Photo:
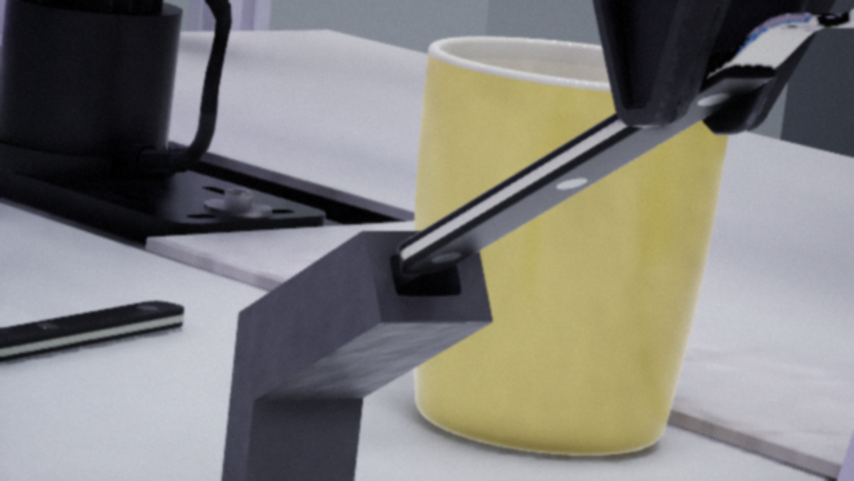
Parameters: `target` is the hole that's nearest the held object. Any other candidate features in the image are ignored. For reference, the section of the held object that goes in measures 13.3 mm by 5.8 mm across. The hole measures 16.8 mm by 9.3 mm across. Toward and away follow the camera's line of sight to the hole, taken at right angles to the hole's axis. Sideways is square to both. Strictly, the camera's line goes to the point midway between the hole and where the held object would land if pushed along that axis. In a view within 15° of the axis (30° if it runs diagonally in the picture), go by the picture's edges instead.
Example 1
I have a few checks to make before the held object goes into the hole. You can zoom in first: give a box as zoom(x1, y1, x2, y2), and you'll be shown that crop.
zoom(350, 160, 570, 380)
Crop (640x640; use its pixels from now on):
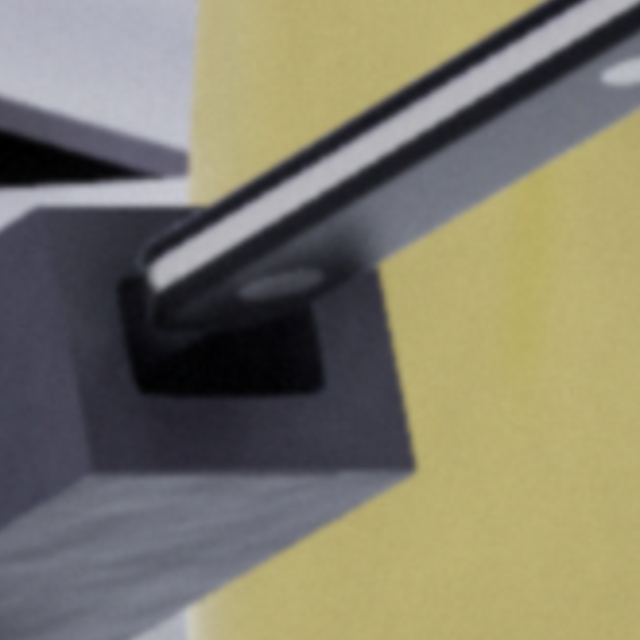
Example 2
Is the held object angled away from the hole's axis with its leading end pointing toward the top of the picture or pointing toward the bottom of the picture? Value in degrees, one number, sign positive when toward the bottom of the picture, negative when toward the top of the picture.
-1
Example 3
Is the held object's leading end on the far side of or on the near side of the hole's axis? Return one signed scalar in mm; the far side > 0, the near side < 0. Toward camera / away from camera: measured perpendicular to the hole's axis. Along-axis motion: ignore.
-1.6
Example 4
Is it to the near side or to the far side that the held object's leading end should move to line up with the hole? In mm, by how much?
1.6 mm to the far side
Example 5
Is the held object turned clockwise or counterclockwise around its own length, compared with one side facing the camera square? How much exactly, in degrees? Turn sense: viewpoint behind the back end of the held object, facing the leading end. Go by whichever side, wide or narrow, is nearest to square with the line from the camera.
23° clockwise
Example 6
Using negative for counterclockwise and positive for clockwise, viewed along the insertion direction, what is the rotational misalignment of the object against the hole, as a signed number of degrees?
-2°
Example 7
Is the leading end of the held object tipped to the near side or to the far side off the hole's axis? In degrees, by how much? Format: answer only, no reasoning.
0°
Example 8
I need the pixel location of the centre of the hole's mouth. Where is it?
(221, 335)
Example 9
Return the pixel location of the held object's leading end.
(183, 301)
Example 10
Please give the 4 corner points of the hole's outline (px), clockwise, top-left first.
(112, 274), (306, 274), (329, 396), (135, 397)
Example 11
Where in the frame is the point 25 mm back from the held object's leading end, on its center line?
(369, 189)
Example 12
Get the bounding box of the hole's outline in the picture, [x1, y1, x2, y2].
[112, 274, 329, 397]
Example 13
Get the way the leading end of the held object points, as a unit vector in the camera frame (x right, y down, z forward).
[-0.53, 0.32, 0.79]
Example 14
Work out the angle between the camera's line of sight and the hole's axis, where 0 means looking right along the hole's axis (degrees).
38
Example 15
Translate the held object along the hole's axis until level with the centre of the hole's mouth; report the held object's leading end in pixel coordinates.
(180, 303)
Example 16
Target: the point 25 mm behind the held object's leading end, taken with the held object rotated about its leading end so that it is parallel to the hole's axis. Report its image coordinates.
(365, 185)
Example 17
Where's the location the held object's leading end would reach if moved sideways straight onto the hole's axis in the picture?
(224, 333)
